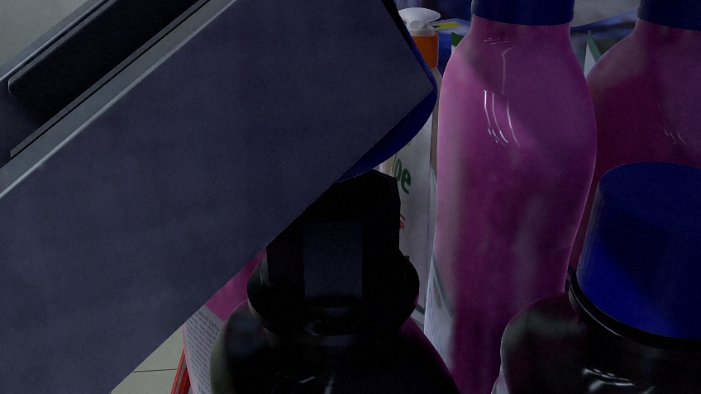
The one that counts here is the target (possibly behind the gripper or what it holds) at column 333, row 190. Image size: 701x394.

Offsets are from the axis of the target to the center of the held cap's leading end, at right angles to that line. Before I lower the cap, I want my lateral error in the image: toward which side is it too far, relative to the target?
The right.

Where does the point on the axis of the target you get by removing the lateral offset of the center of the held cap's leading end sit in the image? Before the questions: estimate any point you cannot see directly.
(332, 124)

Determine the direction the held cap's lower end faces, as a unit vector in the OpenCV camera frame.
[0.40, 0.67, 0.63]

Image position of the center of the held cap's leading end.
(355, 120)

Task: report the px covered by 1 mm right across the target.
6.2

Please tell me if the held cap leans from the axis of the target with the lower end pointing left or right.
right

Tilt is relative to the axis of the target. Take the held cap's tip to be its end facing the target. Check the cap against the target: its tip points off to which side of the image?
Right

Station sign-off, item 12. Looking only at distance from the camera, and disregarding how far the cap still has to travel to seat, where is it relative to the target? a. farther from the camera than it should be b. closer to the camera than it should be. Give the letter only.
a

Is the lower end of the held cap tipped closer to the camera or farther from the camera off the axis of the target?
farther

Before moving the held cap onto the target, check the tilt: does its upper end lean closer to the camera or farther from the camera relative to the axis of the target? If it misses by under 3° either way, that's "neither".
closer

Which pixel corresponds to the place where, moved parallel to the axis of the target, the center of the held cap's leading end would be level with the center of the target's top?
(355, 186)
